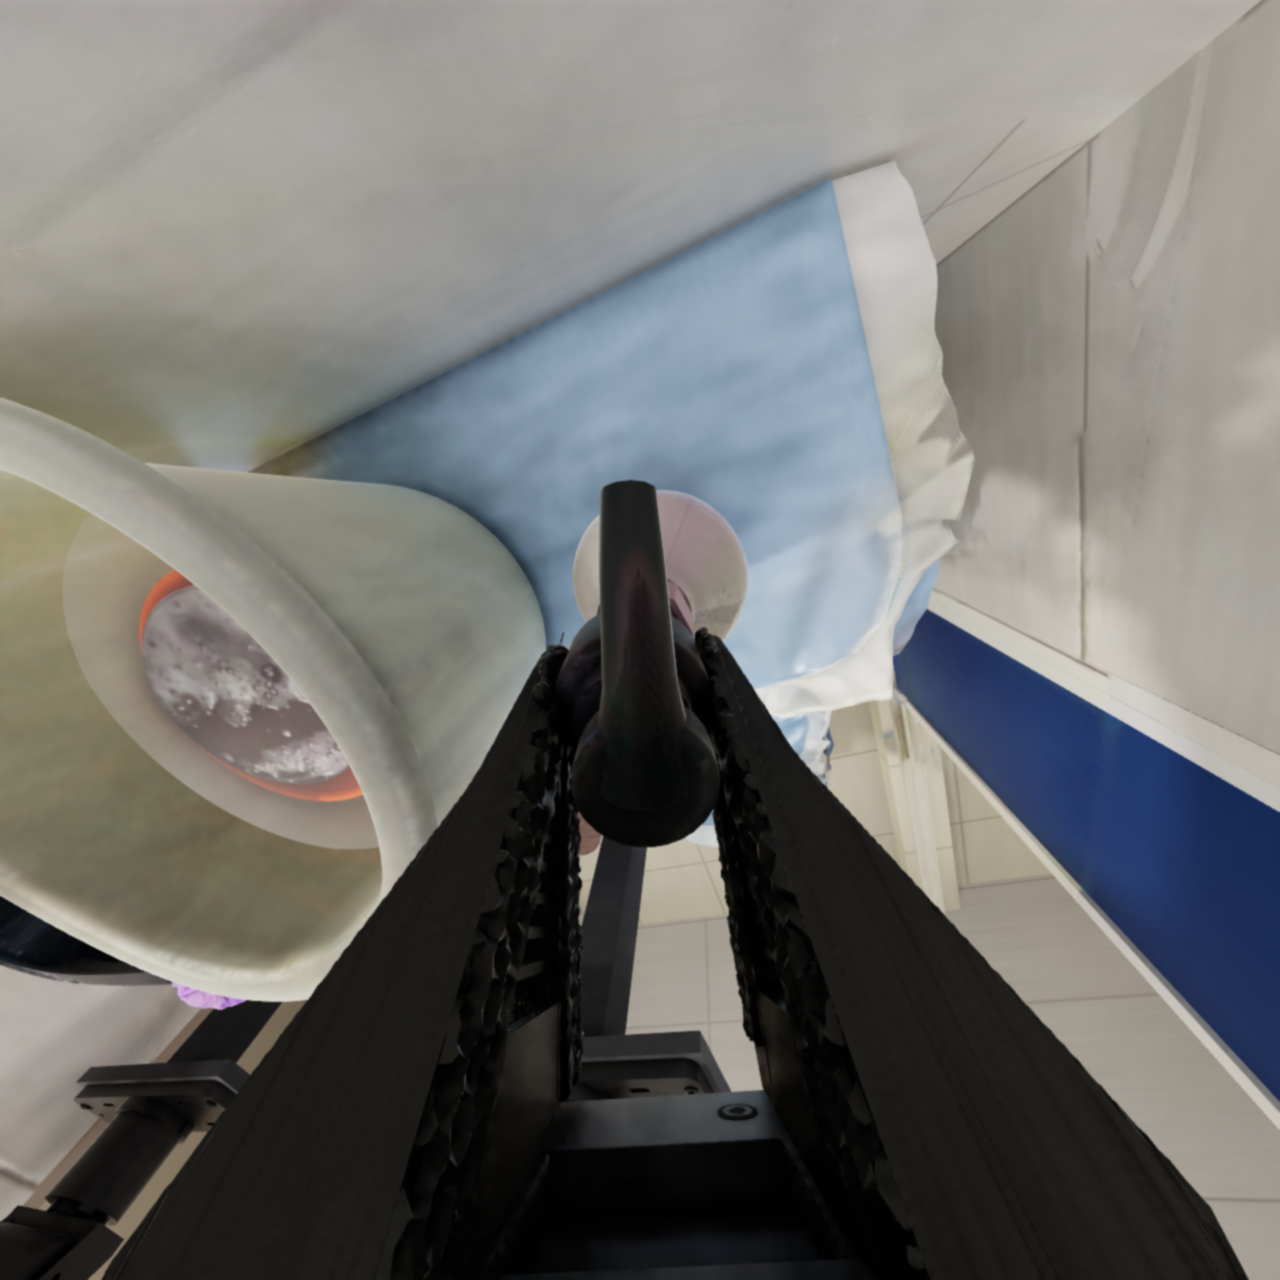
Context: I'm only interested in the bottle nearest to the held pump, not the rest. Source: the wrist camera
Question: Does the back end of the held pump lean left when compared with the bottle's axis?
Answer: No

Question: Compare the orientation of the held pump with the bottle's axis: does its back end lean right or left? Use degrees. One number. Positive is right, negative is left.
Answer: 5

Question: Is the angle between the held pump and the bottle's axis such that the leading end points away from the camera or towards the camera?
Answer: Away

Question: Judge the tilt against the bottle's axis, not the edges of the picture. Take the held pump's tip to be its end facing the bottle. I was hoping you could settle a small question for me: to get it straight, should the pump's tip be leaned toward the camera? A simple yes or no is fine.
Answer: Yes

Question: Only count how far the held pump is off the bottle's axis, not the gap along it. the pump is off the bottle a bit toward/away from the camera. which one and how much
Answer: away, 3.6 mm

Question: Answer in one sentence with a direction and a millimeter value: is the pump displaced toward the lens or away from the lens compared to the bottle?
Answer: It is displaced 3.6 mm away from the lens.
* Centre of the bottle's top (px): (640, 637)
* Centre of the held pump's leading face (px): (634, 671)
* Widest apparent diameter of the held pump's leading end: 136 px
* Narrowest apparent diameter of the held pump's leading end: 127 px
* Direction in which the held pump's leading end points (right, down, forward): [-0.01, -0.31, 0.95]
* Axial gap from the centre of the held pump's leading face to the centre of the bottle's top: 11.1 mm
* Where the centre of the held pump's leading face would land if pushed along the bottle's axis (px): (640, 651)
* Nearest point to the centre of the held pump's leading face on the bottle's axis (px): (634, 656)
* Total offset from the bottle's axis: 3.7 mm
